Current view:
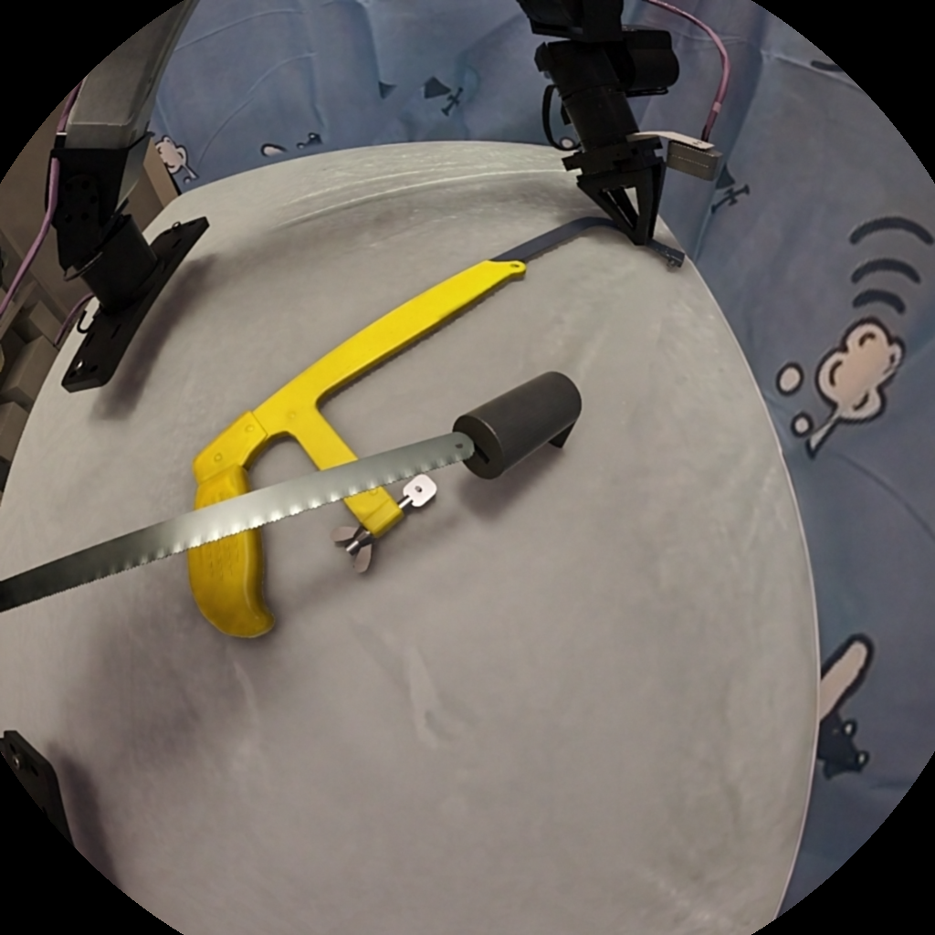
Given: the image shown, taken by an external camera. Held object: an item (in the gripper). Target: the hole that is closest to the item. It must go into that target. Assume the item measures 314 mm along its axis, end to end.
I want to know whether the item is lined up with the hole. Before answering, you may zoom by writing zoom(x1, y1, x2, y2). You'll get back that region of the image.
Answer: zoom(390, 350, 550, 510)
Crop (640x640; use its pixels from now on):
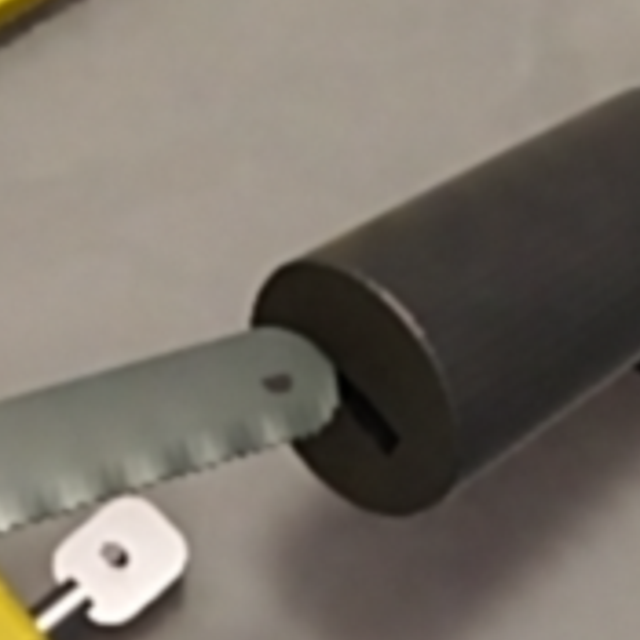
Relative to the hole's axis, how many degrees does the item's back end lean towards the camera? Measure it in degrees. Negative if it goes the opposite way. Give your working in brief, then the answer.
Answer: If it were straight, the item would be seen about 54° from end-on
It's seen about 60° from end-on
Its back end leans 60 - 54 = 6° away from the camera, so its leading end points towards the camera
So: -6
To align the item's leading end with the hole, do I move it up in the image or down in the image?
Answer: Down
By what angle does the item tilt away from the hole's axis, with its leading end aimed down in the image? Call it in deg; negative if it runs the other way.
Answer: 13
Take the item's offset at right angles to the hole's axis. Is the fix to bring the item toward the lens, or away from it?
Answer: Away from the lens, 7.6 mm.
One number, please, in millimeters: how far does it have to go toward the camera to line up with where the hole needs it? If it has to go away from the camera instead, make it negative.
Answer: -7.6 mm
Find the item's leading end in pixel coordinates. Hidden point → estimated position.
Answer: x=331, y=367
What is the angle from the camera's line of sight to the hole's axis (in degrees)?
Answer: 54°
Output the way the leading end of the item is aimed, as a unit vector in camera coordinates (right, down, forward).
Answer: [0.84, -0.28, 0.46]
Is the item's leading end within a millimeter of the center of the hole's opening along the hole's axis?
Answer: No
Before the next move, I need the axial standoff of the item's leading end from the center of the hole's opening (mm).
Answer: 5.4 mm
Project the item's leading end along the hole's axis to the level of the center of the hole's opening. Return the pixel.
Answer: x=371, y=343
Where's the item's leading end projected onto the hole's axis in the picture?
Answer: x=307, y=417
